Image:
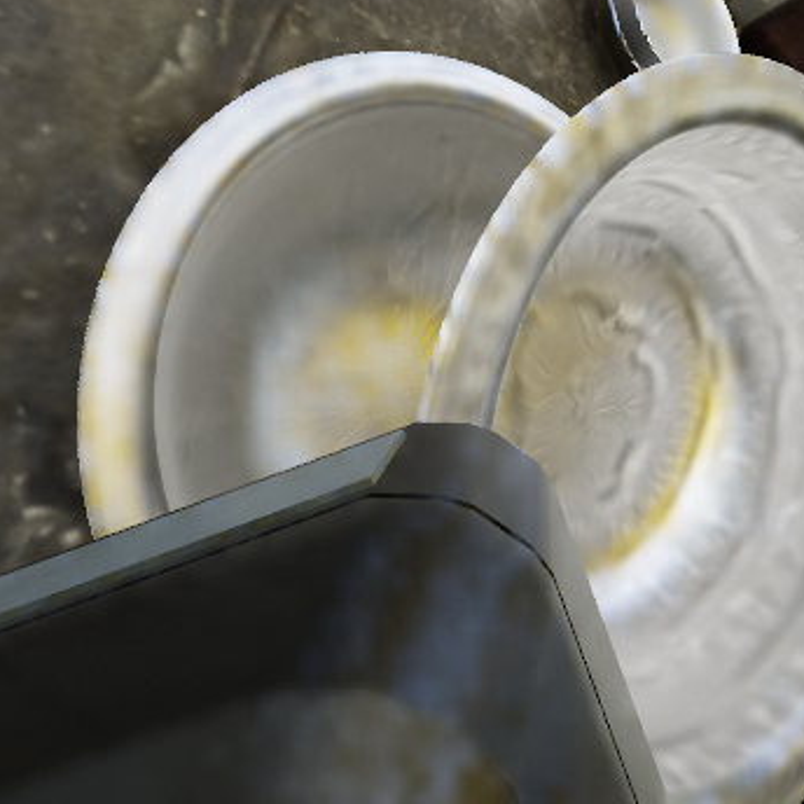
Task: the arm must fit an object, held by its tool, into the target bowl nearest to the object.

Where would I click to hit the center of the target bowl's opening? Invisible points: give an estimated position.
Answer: (501, 372)
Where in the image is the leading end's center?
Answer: (587, 402)
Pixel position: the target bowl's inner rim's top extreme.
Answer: (462, 88)
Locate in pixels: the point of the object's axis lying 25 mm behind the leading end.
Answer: (647, 417)
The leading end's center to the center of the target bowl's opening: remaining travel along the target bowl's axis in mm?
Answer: 33 mm
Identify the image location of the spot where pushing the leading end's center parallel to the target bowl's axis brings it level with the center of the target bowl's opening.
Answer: (519, 411)
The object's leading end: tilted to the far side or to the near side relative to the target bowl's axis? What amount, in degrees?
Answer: far side, 5°
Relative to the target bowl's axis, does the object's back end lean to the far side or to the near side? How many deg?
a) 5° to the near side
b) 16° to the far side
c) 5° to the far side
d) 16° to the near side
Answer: a
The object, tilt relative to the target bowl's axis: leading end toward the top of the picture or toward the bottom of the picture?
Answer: up
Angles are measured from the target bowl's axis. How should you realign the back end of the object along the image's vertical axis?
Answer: Tilt it up
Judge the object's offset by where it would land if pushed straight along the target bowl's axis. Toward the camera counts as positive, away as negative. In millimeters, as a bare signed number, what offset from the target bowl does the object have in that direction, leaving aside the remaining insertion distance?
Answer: -5
